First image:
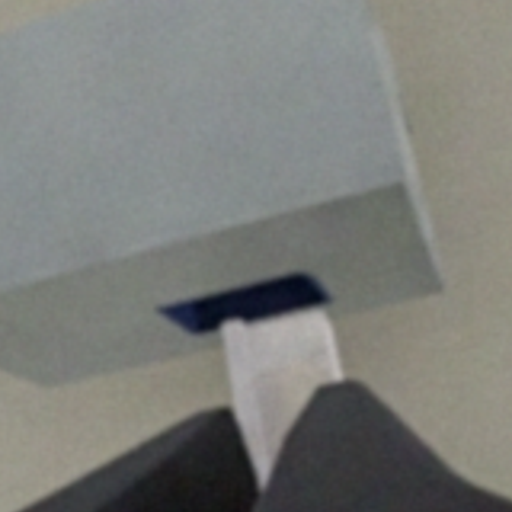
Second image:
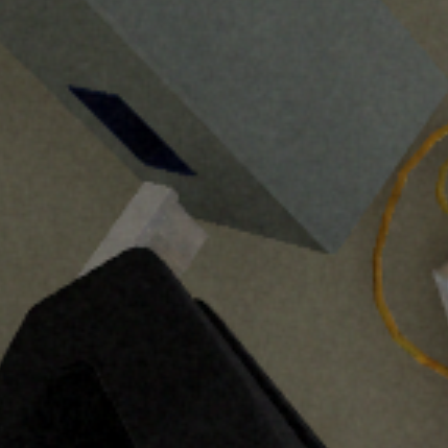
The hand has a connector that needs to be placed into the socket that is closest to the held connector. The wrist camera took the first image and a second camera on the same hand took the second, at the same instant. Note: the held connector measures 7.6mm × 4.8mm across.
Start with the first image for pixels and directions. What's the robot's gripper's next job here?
Twist the connector 3° counterclockwise, as seen from its back end. Shift the connector 2 mm left and 10 mm to the far side. Then slide it straight in.
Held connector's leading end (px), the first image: (276, 320)
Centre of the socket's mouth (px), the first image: (247, 305)
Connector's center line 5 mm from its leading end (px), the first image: (288, 382)
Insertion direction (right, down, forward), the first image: [-0.17, -0.94, 0.30]
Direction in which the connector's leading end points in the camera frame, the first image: [-0.17, -0.93, 0.32]
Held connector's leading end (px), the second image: (180, 205)
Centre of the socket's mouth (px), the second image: (132, 131)
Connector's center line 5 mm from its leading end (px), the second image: (152, 245)
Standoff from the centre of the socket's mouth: 5 mm
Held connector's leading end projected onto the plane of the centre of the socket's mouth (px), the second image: (207, 168)
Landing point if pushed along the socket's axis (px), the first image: (265, 262)

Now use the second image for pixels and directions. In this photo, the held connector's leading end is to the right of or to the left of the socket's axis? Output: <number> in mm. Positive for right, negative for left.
8

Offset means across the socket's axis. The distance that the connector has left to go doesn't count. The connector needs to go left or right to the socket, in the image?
Left
